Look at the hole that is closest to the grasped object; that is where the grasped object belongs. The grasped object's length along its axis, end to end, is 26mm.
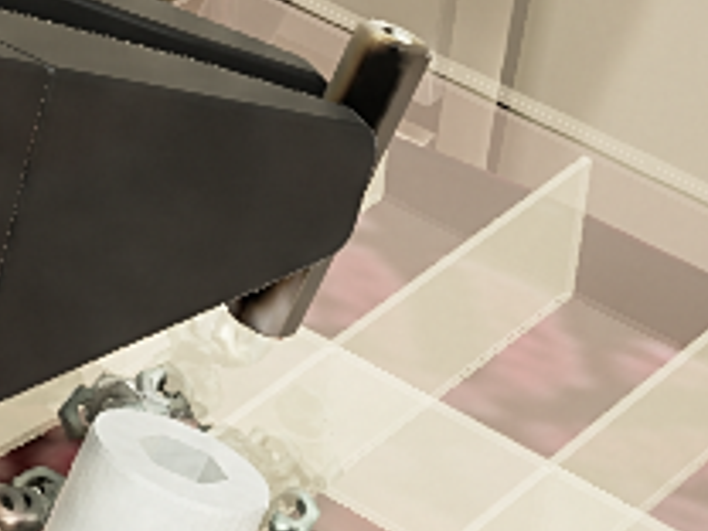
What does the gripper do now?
Shift the grasped object 1 mm left and 3 mm closer to the camera. Then push it straight in.

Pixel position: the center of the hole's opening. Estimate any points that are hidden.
(182, 459)

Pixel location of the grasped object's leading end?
(257, 322)

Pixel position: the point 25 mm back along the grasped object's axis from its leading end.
(391, 47)

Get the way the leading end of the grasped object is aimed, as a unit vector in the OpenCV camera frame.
[-0.40, 0.85, 0.34]

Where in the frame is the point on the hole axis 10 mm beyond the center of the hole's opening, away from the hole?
(232, 352)

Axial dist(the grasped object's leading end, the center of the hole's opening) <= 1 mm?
No

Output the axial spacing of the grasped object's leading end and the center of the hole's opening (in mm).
12 mm

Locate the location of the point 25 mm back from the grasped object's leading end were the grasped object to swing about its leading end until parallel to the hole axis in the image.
(387, 45)

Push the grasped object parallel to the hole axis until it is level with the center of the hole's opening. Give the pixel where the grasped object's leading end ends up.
(197, 449)

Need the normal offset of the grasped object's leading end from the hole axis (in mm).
3 mm
